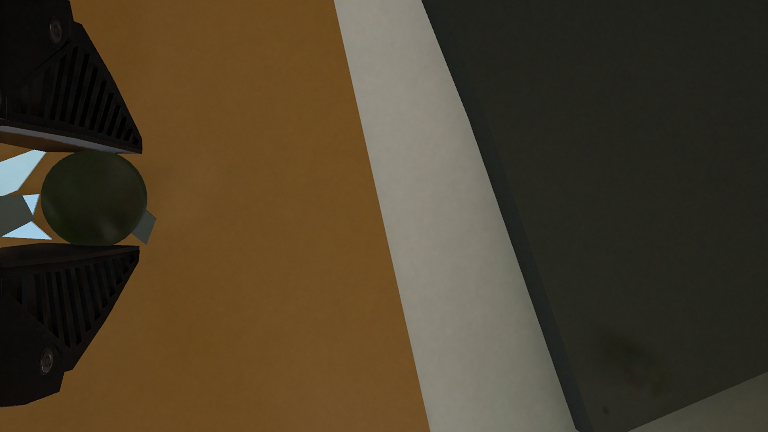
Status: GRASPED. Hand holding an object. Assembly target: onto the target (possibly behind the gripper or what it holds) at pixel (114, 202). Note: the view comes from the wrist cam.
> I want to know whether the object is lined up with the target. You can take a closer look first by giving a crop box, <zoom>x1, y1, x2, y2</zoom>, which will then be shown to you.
<zoom>0, 90, 190, 280</zoom>
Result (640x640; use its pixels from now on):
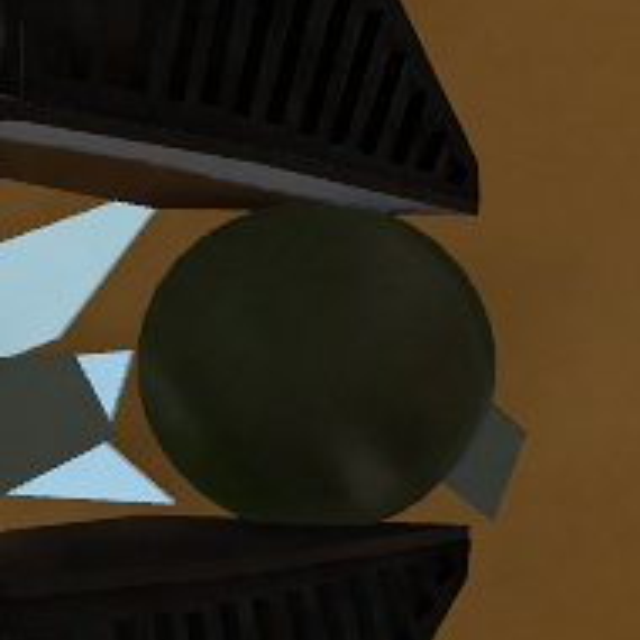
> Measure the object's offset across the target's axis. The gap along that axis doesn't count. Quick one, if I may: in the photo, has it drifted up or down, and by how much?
Up, 2.4 mm
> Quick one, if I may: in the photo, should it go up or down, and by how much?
Down, 2.4 mm
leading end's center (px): (330, 361)
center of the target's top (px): (385, 378)
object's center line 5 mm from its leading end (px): (316, 368)
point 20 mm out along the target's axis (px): (356, 386)
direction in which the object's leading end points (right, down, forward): [-0.16, -0.13, 0.98]
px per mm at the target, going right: 11.4
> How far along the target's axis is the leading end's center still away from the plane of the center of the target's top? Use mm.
Unclear when looking along the axis: about 21 to 46 mm. A look from the side would help.
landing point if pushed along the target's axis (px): (376, 352)
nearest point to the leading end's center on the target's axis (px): (339, 391)
